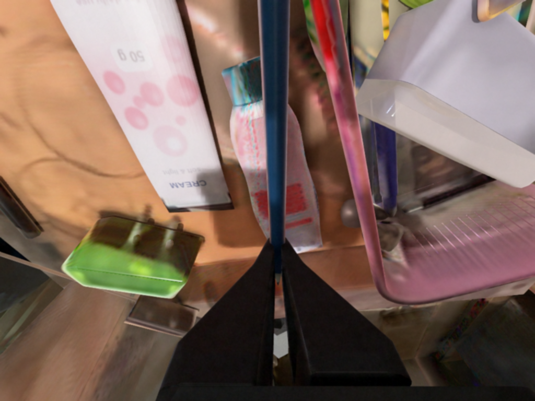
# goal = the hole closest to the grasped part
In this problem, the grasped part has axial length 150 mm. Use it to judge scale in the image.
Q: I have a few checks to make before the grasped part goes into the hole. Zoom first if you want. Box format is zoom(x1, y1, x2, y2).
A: zoom(220, 250, 330, 360)
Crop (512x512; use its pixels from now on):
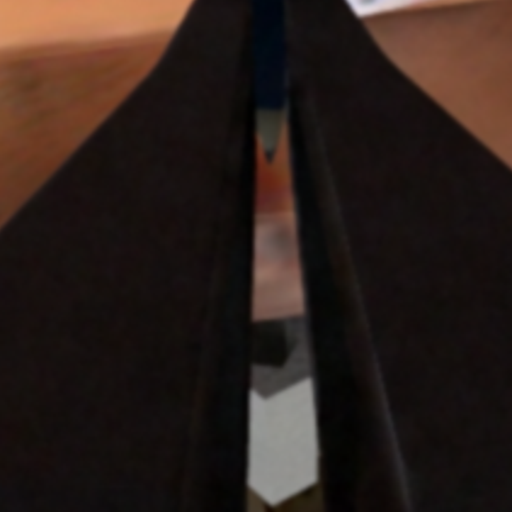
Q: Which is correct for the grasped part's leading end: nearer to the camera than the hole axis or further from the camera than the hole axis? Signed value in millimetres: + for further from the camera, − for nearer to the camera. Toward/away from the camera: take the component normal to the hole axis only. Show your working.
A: Leading end at [269, 162], hole at [269, 339]
Gap along the axis ≈ 54.3 mm
Pushed straight in, it lands at [279, 349]
Its miss has a component of 10.1 px nearer to the camera
Scale that way ≈ 6.16 px/mm
Offset = 10.1 / 6.16 = 1.6 mm
So: -1.6
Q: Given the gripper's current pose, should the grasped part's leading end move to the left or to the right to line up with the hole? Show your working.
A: Leading end at [269, 162], hole at [269, 339]
Gap along the axis ≈ 54.3 mm
Pushed straight in, it lands at [279, 349]
Its miss has a component of 9.5 px to the right
Scale that way ≈ 5.7 px/mm
Offset = 9.5 / 5.7 = 1.7 mm
So: Left
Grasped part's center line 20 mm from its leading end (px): [268, 80]
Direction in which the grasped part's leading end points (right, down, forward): [0.04, 0.79, 0.61]
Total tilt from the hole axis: 5 deg
